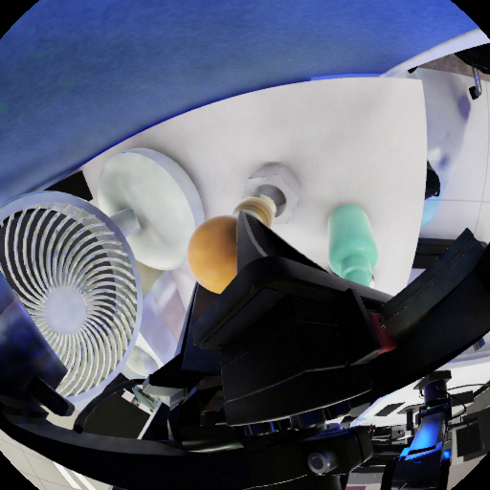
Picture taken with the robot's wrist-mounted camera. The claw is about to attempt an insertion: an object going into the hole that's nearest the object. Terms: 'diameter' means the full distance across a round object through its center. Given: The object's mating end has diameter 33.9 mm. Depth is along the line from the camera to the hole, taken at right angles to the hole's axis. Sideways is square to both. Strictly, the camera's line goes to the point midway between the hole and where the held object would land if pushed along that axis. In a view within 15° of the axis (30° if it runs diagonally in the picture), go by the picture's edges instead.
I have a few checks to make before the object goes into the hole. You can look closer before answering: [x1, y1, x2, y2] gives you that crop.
[180, 160, 370, 350]
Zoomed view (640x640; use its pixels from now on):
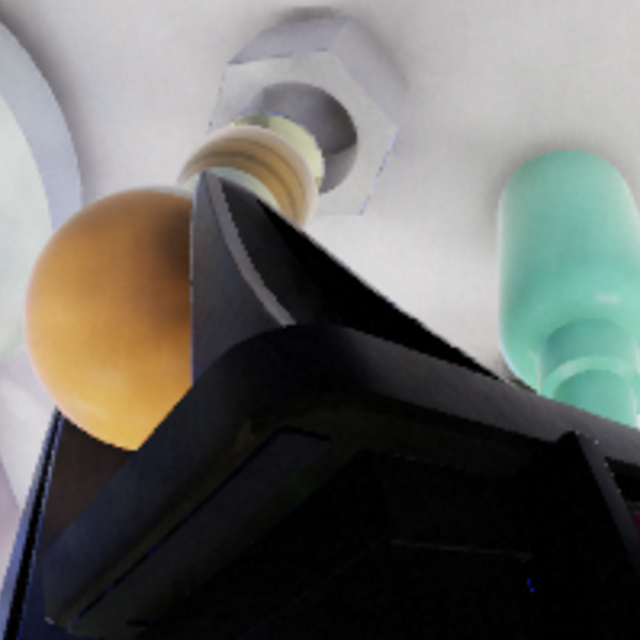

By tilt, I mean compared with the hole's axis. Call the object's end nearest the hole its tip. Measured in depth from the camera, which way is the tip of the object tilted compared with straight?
Away from the camera

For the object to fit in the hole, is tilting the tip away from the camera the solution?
No

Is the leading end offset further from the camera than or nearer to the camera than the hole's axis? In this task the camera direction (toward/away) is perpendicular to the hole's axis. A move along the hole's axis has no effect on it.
further

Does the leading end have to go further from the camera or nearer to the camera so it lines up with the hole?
nearer

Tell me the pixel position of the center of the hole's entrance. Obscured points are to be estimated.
(296, 141)

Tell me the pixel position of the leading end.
(267, 166)

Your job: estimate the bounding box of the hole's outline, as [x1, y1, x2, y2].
[235, 81, 358, 196]

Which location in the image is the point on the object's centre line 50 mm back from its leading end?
(211, 241)

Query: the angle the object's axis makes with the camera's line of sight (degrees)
22°

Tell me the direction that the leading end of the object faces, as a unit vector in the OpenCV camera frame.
[0.29, -0.45, 0.85]

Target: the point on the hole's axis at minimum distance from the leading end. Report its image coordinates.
(285, 159)

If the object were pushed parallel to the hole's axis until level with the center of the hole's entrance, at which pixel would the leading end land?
(278, 147)
